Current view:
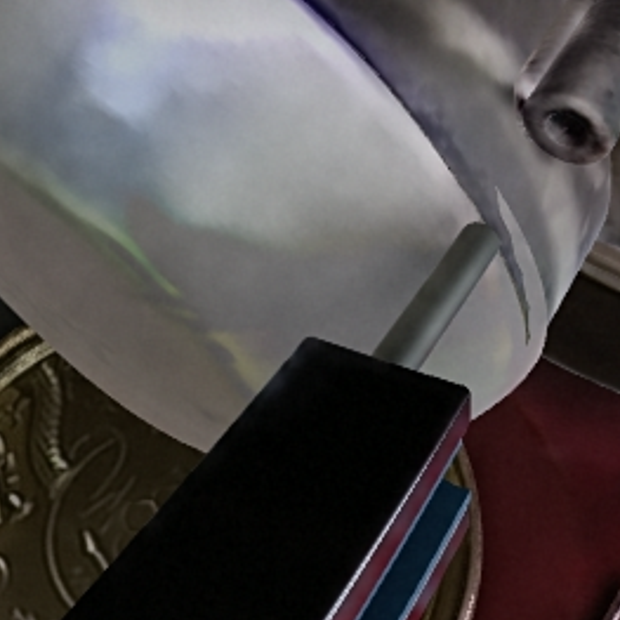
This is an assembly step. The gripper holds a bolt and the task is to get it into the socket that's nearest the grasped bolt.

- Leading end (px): (483, 236)
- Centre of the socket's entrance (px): (565, 130)
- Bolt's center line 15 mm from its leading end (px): (436, 304)
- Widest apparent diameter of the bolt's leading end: 42 px
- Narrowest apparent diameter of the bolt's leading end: 29 px
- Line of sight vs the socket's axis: 50°
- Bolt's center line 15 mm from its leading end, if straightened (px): (429, 315)
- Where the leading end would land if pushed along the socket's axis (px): (546, 140)
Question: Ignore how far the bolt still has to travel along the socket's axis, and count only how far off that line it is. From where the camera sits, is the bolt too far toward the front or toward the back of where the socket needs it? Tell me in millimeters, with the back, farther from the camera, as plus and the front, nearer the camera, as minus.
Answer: +4.4 mm
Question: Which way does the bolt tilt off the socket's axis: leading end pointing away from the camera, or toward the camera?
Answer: Away
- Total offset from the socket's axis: 4.7 mm
